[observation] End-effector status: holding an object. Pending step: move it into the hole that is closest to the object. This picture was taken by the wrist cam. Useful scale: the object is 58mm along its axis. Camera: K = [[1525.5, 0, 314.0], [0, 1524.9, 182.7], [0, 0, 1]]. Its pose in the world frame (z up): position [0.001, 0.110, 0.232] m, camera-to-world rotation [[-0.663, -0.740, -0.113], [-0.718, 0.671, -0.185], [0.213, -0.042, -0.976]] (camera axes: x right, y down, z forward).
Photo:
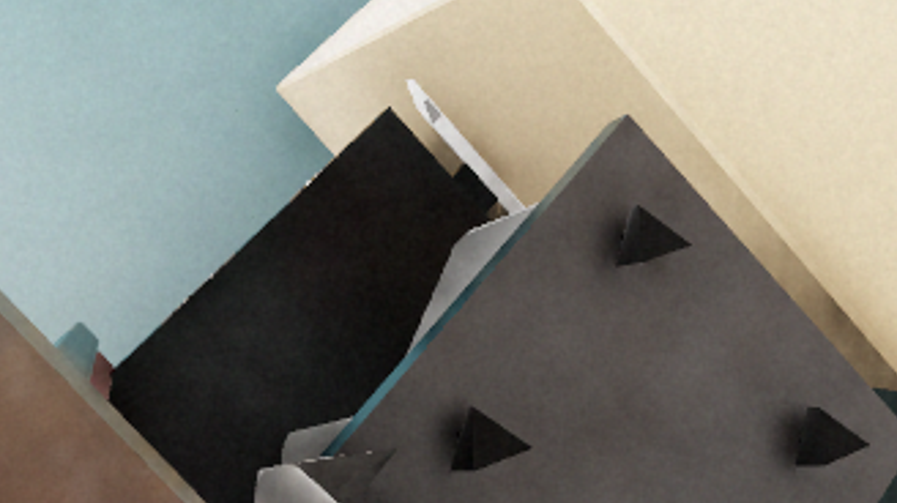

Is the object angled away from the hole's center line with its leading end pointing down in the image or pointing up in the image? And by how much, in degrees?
Up, 1 degree

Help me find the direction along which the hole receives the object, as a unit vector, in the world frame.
[0.00, -1.00, 0.00]

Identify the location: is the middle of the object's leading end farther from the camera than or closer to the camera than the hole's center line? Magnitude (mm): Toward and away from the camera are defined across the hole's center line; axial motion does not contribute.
Closer, 1.6 mm

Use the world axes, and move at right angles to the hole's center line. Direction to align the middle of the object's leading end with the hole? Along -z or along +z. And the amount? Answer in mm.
-z, 0.9 mm

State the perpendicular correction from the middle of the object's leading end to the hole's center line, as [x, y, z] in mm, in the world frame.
[-3.5, 0.0, -0.9]

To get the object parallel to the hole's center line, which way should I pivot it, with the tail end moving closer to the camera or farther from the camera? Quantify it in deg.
Farther, 4 degrees

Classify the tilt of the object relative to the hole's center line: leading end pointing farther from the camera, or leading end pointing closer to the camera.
Farther

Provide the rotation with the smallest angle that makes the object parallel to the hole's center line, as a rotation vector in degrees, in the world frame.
[-4, 0, 0]
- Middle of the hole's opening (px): (504, 196)
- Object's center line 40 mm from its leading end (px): (241, 419)
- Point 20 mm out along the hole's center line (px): (386, 310)
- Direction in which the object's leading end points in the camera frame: [0.70, -0.67, 0.25]
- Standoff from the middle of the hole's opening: 1.3 mm
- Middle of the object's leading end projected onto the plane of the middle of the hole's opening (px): (487, 174)
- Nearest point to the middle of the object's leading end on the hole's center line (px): (497, 203)
